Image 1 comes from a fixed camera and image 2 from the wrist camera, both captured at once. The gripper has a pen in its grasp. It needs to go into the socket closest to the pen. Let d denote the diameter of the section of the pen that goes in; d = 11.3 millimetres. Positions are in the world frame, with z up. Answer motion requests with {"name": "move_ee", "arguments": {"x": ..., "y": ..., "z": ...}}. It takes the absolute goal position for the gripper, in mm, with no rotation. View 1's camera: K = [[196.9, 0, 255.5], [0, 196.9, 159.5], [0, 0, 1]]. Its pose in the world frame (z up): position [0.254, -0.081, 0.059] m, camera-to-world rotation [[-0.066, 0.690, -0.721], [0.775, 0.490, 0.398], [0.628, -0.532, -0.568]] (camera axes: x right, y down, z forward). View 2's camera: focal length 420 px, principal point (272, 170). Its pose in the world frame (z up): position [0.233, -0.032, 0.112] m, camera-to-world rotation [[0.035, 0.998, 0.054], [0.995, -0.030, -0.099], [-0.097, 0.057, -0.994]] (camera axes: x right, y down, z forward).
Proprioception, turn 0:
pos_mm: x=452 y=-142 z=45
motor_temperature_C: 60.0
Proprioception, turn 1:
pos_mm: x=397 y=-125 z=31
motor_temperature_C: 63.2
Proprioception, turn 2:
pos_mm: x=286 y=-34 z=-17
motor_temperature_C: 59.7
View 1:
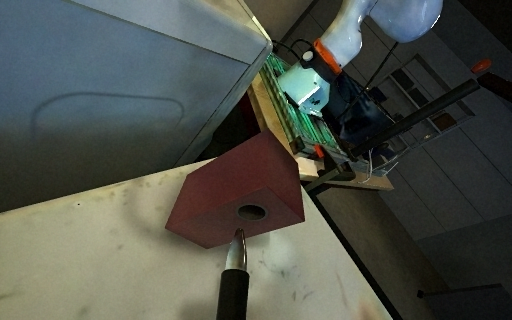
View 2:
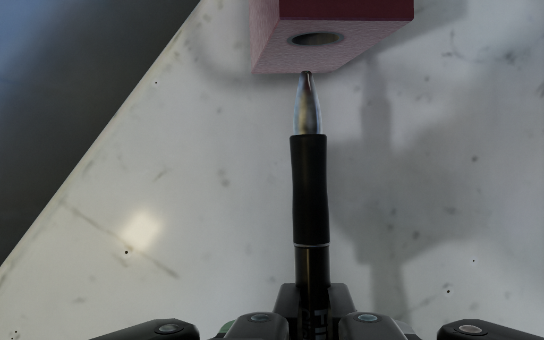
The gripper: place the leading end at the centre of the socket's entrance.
{"name": "move_ee", "arguments": {"x": 278, "y": -31, "z": -13}}
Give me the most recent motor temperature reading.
59.7 C
